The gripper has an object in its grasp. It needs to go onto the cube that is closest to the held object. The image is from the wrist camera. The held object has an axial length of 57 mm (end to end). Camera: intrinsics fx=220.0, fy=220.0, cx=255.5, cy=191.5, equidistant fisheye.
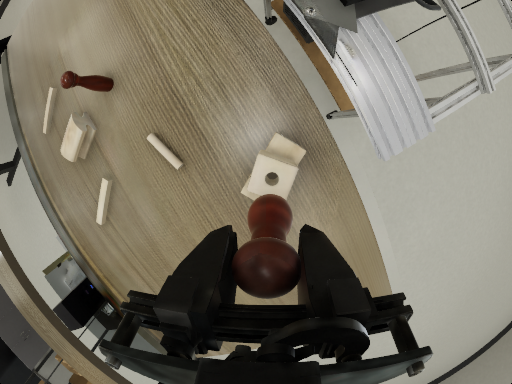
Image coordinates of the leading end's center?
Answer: (270, 212)

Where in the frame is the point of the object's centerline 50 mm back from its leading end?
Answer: (266, 274)

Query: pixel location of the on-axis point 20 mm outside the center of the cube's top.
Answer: (271, 187)

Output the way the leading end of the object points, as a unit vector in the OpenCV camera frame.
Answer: [0.09, -0.40, 0.91]

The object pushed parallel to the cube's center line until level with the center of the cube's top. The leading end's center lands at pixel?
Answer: (271, 194)

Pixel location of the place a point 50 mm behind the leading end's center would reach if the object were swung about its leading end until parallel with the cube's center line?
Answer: (266, 263)

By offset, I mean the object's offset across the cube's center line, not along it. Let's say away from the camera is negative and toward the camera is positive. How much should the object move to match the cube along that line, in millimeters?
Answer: +11 mm

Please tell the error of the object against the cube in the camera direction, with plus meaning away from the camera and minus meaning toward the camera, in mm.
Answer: +11 mm

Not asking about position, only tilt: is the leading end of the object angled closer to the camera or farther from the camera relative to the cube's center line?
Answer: closer

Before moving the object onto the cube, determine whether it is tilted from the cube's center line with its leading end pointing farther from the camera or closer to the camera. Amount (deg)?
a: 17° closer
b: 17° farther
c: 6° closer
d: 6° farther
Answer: c

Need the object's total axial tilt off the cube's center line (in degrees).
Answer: 6°
